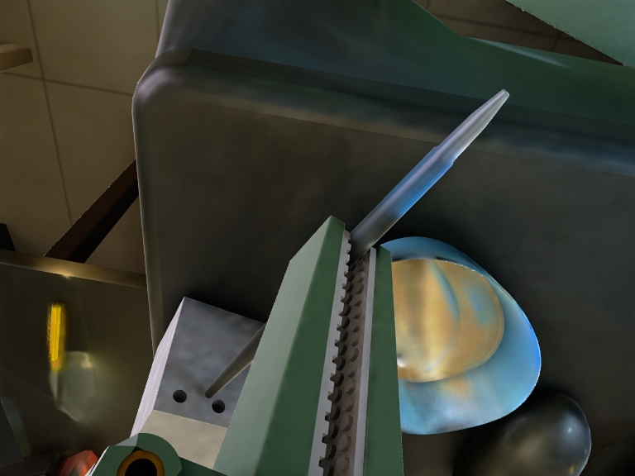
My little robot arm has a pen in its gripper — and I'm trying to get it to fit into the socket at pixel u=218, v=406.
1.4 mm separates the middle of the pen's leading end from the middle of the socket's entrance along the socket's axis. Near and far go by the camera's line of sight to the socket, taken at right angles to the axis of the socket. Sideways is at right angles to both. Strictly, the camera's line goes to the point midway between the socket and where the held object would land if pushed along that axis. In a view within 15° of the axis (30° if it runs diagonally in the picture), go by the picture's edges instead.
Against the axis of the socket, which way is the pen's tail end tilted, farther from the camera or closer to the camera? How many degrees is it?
Closer, 4°
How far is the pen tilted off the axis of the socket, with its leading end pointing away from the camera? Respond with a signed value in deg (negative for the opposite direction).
+4
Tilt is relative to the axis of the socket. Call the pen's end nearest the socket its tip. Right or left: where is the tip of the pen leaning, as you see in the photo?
left
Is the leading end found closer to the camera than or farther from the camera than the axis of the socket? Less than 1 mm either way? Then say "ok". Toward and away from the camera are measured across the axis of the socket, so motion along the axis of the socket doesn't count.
ok
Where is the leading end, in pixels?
(208, 394)
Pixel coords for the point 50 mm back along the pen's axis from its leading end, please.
(265, 336)
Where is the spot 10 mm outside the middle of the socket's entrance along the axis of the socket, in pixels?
(227, 393)
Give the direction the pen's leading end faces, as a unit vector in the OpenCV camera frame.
[-0.54, 0.61, 0.58]
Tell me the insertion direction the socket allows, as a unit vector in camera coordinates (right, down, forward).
[-0.48, 0.70, 0.53]
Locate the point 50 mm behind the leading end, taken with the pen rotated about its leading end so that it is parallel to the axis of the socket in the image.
(258, 321)
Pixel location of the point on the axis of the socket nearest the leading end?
(219, 404)
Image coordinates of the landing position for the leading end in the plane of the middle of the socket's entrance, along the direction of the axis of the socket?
(207, 396)
